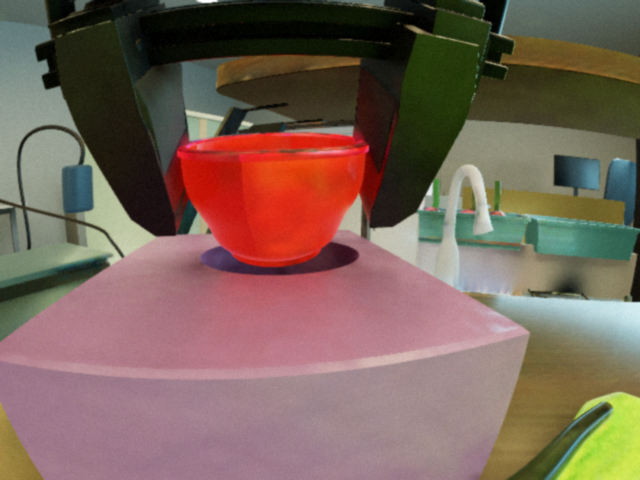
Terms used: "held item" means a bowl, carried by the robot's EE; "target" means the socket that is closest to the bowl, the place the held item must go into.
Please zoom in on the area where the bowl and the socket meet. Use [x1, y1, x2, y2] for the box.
[100, 70, 400, 370]
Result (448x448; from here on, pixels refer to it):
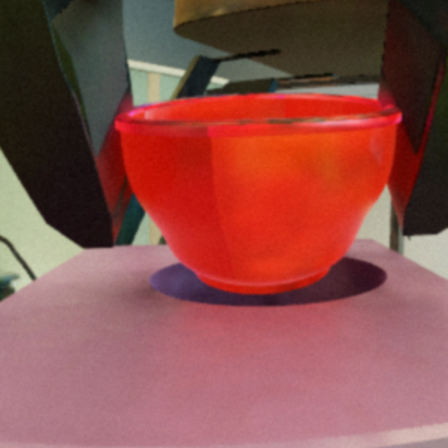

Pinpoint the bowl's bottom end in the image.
(262, 262)

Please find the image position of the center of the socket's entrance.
(268, 272)

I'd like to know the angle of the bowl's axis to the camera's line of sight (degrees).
66

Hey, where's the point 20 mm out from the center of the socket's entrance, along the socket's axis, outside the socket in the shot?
(266, 166)

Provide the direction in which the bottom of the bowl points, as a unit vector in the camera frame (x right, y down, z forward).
[-0.02, 0.92, 0.39]

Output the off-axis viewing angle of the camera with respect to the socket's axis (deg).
77

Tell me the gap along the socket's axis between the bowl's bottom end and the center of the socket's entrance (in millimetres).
2.7

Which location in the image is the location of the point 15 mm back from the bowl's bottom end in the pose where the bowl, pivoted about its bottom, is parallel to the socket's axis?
(261, 179)

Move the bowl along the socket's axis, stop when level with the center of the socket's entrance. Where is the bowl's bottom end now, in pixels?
(262, 276)

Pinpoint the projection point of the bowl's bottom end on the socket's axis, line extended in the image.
(267, 258)

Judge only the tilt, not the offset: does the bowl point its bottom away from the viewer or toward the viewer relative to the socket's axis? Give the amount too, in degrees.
13 degrees away

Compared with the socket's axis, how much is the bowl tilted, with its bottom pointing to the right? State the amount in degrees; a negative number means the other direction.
1

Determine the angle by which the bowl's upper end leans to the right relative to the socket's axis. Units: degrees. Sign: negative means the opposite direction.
-1
